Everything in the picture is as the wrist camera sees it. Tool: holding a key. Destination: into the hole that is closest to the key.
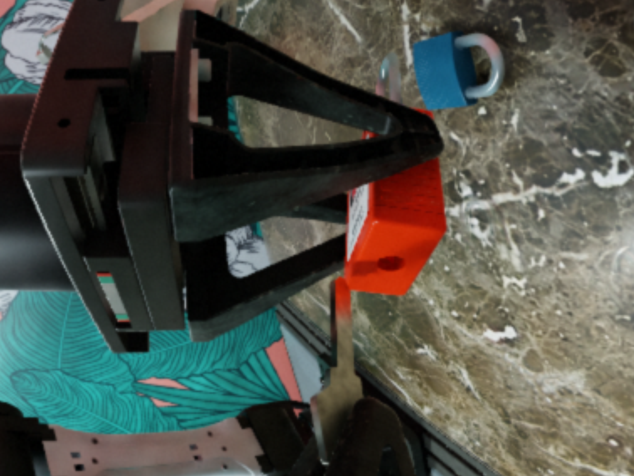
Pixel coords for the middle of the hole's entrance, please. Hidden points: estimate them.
[391, 263]

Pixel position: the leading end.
[339, 278]

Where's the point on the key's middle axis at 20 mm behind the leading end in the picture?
[341, 341]

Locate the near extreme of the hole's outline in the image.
[391, 255]

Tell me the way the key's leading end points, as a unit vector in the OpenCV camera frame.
[-0.05, -0.69, 0.72]

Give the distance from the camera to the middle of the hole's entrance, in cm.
14.1 cm

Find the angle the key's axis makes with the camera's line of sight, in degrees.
60

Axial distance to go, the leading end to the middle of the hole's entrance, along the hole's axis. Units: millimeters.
2 mm

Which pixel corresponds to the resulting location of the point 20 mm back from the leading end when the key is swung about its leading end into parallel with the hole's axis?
[336, 341]

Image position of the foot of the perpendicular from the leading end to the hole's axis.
[391, 268]

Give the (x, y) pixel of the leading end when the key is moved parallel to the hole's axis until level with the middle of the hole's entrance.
[339, 273]

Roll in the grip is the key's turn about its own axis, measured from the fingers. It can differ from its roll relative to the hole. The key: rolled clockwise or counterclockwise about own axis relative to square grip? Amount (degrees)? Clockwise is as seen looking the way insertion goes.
Hard to tell from this view: somewhere between 24 deg clockwise and 6 deg counterclockwise. I'd look again from closer, or from another side.

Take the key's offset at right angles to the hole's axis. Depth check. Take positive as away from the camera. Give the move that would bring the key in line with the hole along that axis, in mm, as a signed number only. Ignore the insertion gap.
-6

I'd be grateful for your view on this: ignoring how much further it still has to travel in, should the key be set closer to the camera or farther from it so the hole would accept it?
closer

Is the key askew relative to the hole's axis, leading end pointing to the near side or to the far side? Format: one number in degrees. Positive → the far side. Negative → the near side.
+1
